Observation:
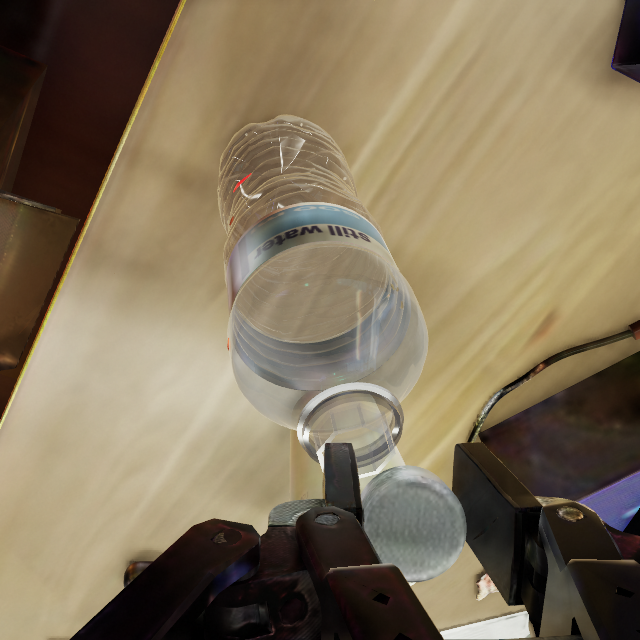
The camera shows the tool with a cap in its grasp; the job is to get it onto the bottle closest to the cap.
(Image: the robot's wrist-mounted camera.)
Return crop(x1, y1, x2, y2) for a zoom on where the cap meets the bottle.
crop(240, 350, 490, 600)
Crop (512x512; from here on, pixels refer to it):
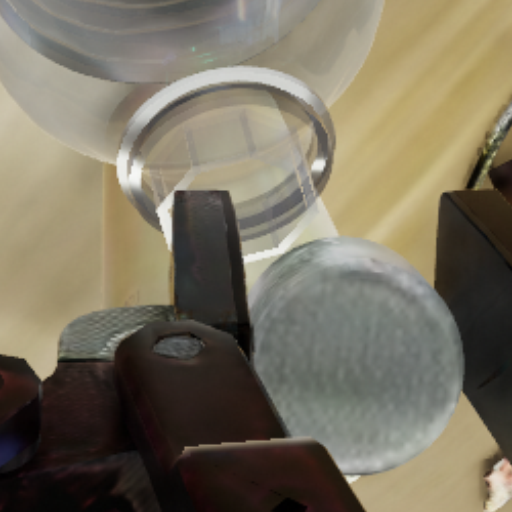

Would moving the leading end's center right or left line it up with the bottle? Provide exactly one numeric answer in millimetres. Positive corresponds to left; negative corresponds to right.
8

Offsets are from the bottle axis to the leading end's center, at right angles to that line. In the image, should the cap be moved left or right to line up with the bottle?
Left

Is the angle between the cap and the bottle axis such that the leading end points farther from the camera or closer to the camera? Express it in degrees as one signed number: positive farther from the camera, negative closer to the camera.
29.3

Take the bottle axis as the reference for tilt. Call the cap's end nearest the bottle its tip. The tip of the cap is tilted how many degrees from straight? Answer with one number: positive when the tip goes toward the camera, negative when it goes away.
-29.3°

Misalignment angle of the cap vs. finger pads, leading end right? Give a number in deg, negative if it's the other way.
-1.1

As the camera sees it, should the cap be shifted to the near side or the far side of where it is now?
the near side

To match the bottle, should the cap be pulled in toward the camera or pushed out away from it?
Pulled in
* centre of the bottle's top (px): [239, 211]
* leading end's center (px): [339, 339]
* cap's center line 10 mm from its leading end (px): [357, 374]
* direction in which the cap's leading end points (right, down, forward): [-0.08, -0.11, 0.99]
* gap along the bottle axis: 15 mm
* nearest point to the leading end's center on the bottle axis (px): [262, 303]
